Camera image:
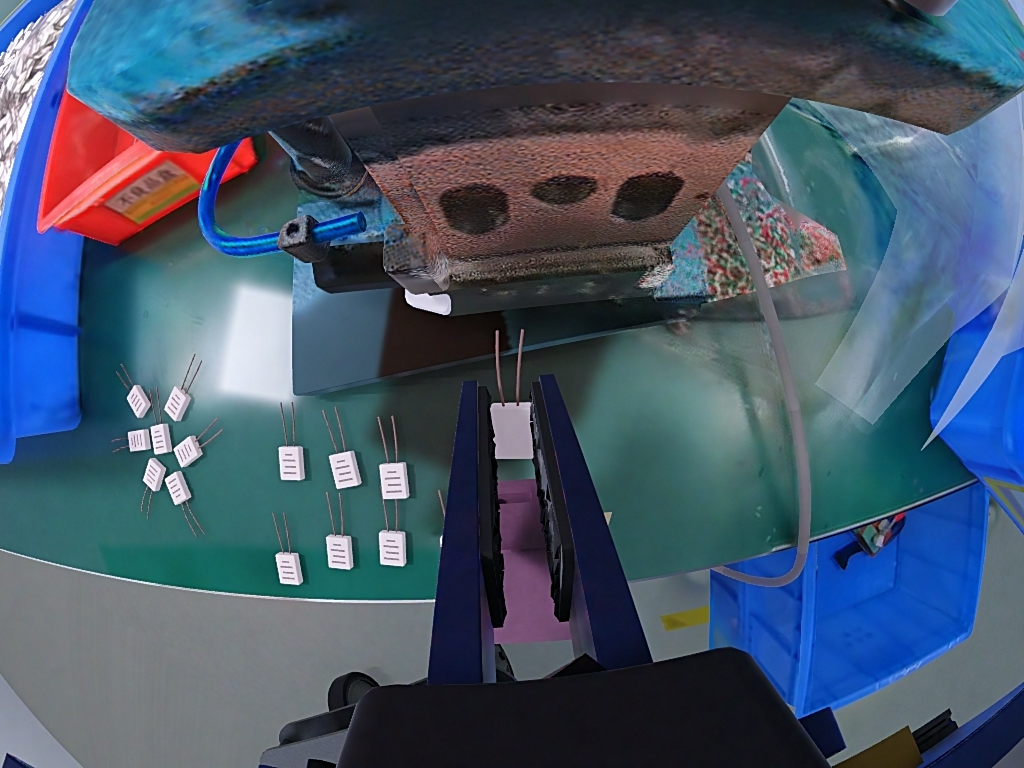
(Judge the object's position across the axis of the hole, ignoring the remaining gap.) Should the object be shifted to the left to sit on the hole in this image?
Yes
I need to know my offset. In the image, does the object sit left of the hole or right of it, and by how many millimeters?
Right of it, 1.7 mm
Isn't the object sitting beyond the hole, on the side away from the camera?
No
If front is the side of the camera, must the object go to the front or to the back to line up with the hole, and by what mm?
To the back, 4.7 mm.
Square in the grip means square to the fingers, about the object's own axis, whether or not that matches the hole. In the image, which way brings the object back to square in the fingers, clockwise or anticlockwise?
anticlockwise
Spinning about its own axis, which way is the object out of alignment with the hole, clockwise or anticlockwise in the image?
It's out clockwise.
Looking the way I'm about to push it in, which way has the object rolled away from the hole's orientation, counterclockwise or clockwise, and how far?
Clockwise, 6°.
